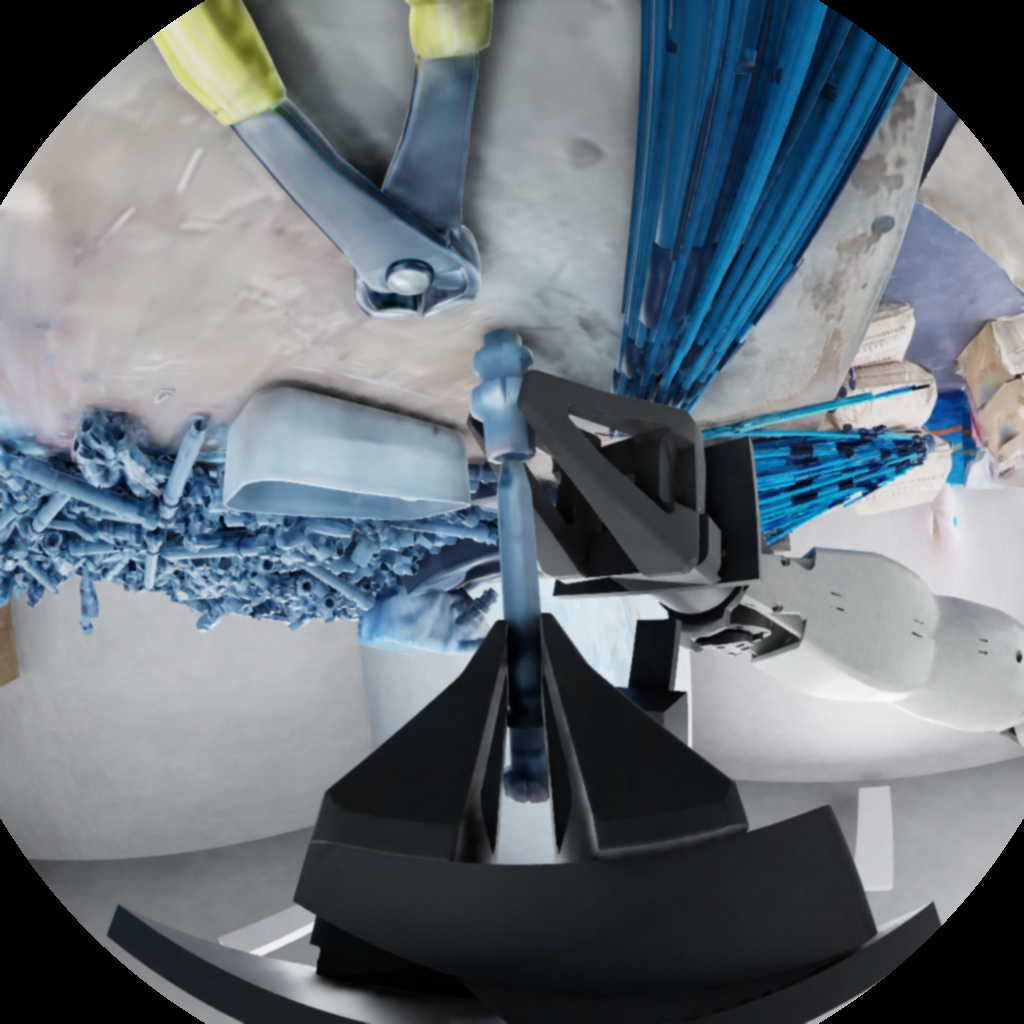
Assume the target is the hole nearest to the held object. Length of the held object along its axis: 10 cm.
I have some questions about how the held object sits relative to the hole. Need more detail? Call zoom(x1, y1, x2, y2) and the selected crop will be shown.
zoom(450, 440, 620, 610)
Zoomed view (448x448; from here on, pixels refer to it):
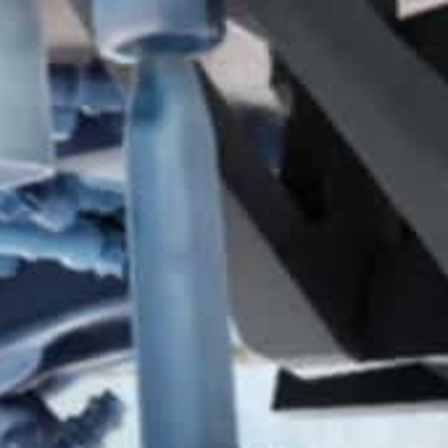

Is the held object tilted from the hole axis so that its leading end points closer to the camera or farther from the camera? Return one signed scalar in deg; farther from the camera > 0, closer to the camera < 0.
4

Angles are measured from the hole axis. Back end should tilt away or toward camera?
away

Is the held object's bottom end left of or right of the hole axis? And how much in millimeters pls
0.0 mm

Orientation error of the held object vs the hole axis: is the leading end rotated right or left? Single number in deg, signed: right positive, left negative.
1

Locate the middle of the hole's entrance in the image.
(162, 46)

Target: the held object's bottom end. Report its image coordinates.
(163, 63)

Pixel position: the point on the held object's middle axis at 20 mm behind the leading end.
(175, 235)

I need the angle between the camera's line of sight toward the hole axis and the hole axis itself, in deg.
74

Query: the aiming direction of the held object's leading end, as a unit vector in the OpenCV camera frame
[-0.07, -0.97, 0.21]

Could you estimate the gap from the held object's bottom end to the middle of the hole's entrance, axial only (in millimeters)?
2.2

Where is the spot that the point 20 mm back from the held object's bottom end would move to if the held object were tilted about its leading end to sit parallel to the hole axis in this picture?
(180, 236)

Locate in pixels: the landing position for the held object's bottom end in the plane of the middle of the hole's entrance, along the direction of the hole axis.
(161, 45)

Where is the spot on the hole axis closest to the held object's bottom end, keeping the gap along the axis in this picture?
(163, 64)
